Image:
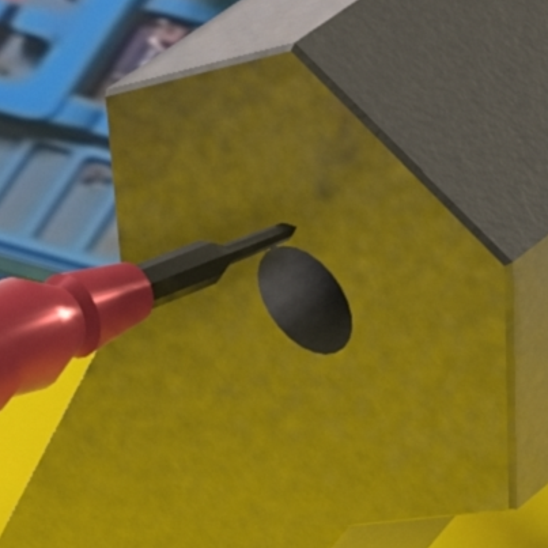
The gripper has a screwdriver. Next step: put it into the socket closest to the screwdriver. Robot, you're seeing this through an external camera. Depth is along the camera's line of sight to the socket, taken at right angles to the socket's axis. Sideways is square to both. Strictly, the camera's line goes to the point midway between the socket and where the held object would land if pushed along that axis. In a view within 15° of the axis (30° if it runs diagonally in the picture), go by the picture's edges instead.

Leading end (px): [297, 226]
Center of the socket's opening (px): [304, 300]
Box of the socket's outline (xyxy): [257, 245, 352, 354]
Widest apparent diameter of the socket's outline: 124 px
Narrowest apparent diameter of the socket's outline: 75 px
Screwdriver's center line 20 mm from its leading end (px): [131, 292]
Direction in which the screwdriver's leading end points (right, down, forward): [0.68, -0.31, 0.67]
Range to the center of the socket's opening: 33.6 cm
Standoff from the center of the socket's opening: 1.5 mm
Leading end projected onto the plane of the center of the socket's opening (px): [309, 218]
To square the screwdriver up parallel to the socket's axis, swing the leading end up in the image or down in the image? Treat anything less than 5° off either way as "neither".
Up
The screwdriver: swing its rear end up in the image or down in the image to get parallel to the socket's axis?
Down
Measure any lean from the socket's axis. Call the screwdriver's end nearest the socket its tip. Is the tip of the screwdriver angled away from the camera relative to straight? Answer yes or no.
yes
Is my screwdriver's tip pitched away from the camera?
Yes.
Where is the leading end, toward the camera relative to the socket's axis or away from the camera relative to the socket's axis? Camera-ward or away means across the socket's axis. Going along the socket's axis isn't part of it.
Toward
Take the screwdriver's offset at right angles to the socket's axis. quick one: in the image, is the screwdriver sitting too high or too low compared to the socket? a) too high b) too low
a
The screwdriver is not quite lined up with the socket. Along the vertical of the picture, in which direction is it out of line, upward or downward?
Upward
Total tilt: 12°
